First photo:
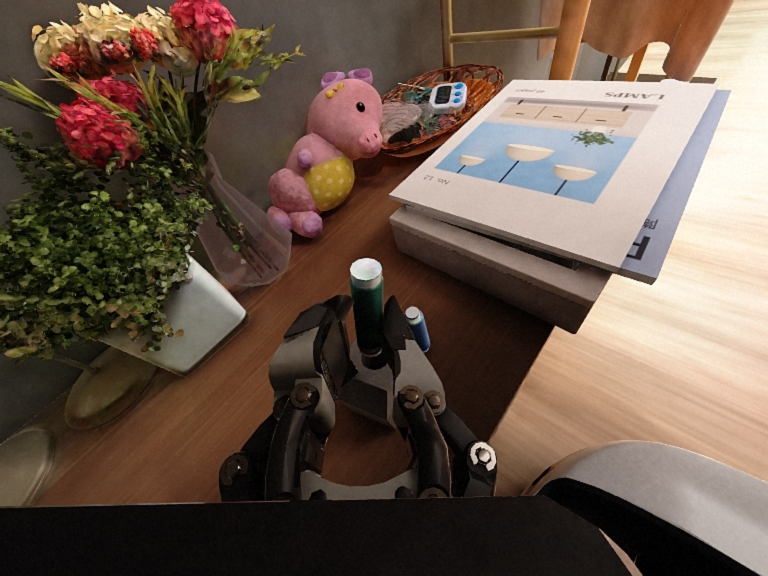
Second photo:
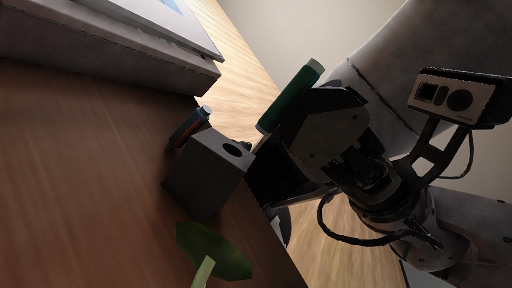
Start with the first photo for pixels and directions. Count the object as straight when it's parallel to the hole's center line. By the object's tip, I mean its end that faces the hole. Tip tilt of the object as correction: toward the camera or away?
As correction, the tip should be tilted 8.4° toward the camera.
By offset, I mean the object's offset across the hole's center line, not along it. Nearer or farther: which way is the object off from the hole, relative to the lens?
Nearer
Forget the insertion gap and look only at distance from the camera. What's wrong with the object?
Too close to the camera.
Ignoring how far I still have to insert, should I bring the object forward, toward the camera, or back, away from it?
I should bring it back.
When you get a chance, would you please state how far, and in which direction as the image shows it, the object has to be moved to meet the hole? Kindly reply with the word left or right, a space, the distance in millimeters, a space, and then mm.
right 2.4 mm
